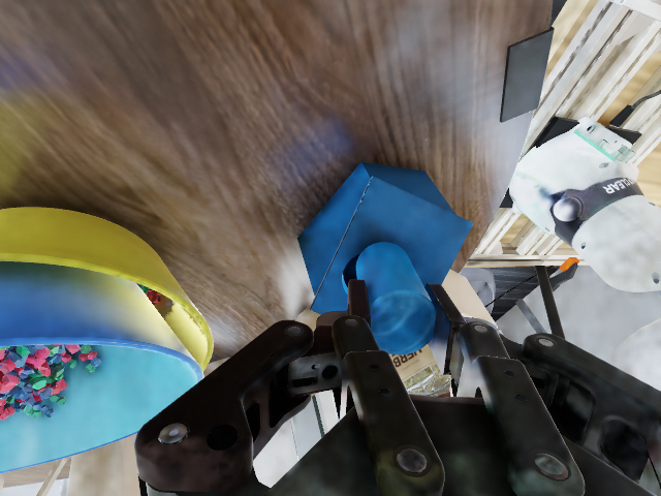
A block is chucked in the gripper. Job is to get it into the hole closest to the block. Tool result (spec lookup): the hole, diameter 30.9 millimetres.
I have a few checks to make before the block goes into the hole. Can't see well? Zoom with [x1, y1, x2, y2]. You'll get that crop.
[310, 180, 480, 350]
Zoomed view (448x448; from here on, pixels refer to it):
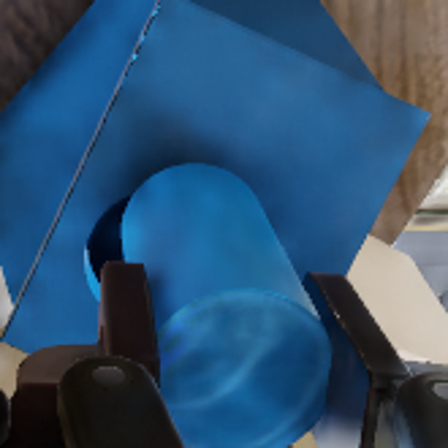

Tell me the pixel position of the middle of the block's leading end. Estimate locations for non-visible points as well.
(192,229)

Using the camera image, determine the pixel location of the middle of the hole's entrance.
(156,261)

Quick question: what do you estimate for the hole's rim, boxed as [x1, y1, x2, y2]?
[85, 190, 229, 330]

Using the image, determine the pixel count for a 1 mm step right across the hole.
4.7

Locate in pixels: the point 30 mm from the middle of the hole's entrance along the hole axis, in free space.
(163,297)

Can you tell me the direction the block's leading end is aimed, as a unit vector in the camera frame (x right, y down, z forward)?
[0.01, -0.32, 0.95]

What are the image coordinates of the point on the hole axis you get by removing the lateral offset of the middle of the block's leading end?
(158,267)

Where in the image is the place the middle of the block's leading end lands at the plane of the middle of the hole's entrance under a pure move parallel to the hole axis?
(190,224)

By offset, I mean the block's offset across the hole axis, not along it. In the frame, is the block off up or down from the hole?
up

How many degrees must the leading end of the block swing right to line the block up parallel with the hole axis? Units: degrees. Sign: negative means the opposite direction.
3

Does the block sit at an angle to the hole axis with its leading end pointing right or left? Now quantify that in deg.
3 degrees left

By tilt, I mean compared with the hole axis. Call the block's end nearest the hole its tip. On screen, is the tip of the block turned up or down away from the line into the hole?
up

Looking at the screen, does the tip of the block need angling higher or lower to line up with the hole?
Lower
